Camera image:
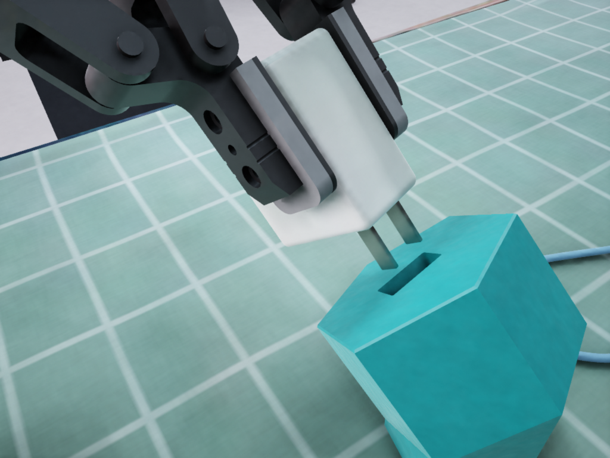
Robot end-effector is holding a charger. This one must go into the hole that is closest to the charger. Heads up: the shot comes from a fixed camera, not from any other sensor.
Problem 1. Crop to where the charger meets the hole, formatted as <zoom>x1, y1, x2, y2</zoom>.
<zoom>260, 70, 520, 330</zoom>
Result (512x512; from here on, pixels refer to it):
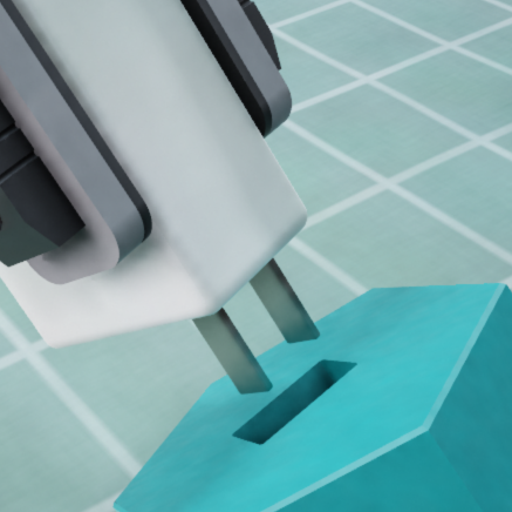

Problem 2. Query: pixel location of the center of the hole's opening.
(293, 400)

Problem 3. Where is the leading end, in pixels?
(281, 365)

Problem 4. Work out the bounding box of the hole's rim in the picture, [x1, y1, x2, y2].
[230, 359, 359, 445]

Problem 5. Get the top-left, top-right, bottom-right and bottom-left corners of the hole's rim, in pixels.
(230, 435), (321, 359), (359, 363), (261, 445)

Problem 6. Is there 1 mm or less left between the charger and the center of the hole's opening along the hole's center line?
No

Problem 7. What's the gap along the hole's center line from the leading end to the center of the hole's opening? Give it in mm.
5.1 mm

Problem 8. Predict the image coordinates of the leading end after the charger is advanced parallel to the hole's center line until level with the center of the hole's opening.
(300, 392)

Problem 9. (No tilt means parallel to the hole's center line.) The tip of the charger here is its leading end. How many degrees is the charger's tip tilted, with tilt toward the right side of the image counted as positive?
-2°

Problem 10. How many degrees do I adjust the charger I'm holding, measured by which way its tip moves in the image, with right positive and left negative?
2°

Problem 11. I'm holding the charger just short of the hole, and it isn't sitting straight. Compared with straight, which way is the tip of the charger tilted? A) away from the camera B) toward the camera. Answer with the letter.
A

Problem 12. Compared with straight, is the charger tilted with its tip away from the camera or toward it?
It's tilted with its tip away from the camera.

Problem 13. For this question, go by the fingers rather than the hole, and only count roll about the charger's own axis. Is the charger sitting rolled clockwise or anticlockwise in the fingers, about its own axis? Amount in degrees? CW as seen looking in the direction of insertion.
Anticlockwise, 1°

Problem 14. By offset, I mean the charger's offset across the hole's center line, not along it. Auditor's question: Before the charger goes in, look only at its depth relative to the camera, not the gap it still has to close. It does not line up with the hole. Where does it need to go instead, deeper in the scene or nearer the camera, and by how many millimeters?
Nearer the camera, 1.1 mm

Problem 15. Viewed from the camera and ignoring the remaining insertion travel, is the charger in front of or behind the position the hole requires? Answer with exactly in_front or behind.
behind

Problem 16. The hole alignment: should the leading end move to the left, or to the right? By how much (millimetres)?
Left, 1.5 mm

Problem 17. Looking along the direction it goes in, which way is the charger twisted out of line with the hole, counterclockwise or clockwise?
It's twisted 19° counterclockwise out of line.

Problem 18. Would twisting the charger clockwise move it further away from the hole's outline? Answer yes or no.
No

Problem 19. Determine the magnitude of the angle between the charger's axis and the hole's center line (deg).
4°
